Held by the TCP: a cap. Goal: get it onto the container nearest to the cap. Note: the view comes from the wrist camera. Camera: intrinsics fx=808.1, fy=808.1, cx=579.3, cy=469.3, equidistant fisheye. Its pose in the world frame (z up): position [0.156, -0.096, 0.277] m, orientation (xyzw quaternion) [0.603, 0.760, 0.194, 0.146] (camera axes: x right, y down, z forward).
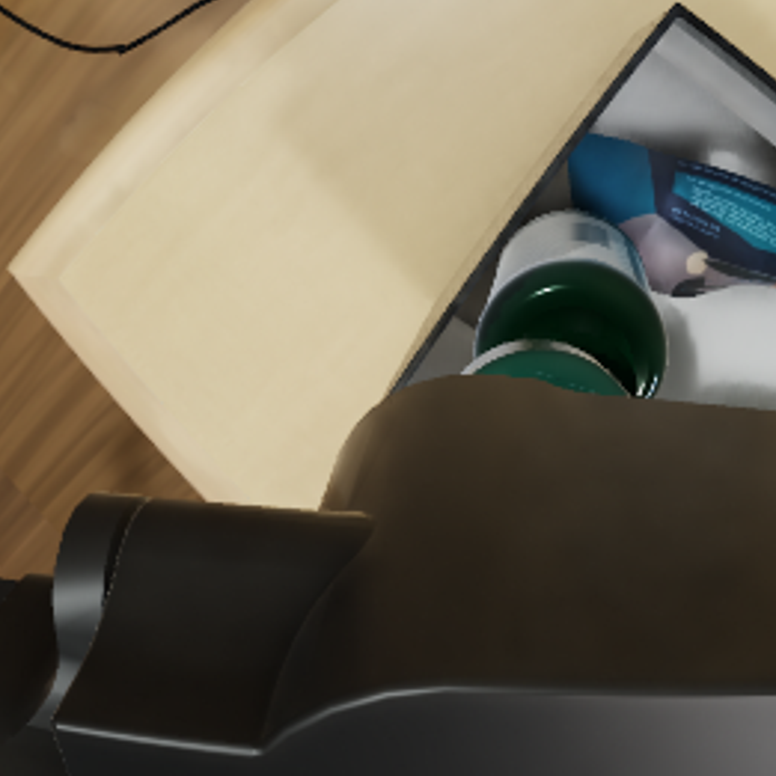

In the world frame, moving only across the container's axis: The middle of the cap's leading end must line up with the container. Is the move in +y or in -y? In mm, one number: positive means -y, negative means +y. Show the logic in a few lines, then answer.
Move right ≈ 7.8 mm, along [-0.18, 0.98, 0.00]
Move away from the camera ≈ -0.3 mm, along [0.98, 0.18, 0.00]
y: 7.8 × 0.98 + -0.3 × 0.18 = 7.6 mm
=> -7.6
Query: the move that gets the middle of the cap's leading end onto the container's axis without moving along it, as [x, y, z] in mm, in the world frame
[-1.7, 7.6, 0.0]
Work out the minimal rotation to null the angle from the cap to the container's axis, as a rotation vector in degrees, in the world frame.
[4, 12, 0]
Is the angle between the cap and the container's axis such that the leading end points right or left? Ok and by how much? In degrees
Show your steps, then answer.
Leading end at (533, 433)
10 mm back along its center line: (537, 445)
If it were straight, that would be at (531, 455)
The difference has a component of 5.6 px right
At about 5.11 px/mm, that's 5.6 / 5.11 = 1.1 mm
Its back end leans asin(1.1 / 10) = 6° that way, so its leading end points left
=> 6 degrees left
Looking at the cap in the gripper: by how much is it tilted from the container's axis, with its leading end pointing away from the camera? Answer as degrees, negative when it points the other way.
12
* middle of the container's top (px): (571, 395)
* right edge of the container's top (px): (639, 398)
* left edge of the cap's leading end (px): (438, 432)
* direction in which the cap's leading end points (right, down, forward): [-0.13, -0.29, 0.95]
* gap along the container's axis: 20.2 mm
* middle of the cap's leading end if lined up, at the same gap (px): (571, 433)
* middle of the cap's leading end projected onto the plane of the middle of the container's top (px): (537, 395)
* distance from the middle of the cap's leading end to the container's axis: 7.8 mm
